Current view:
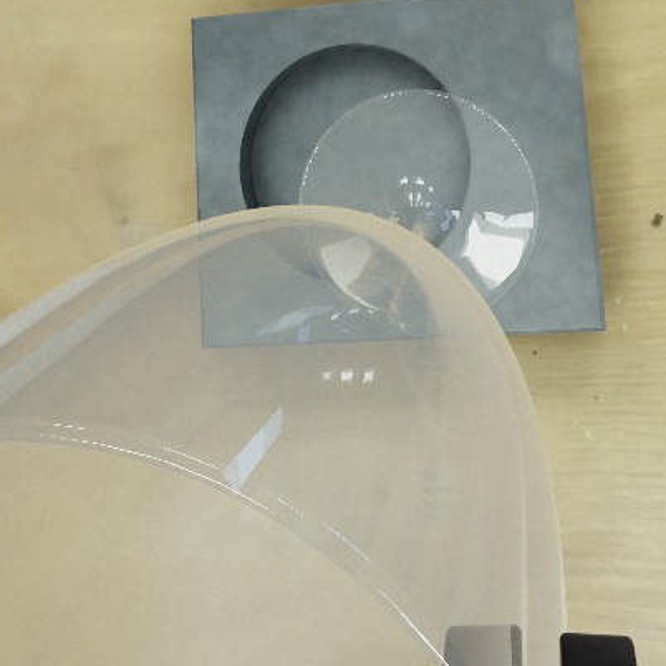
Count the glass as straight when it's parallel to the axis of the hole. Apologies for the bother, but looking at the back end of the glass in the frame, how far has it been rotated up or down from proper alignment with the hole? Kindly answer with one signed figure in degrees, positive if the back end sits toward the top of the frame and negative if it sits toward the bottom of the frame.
-9°

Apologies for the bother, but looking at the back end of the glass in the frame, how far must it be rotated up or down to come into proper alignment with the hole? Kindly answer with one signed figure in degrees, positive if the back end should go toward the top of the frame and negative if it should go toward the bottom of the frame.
+9°

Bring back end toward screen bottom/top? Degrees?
Toward screen top, 9°

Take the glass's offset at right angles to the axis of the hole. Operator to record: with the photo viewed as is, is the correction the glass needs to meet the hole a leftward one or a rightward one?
Leftward

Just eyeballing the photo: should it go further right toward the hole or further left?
It should go further left.

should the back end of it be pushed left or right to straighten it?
left

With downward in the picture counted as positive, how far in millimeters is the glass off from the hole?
+14.8 mm
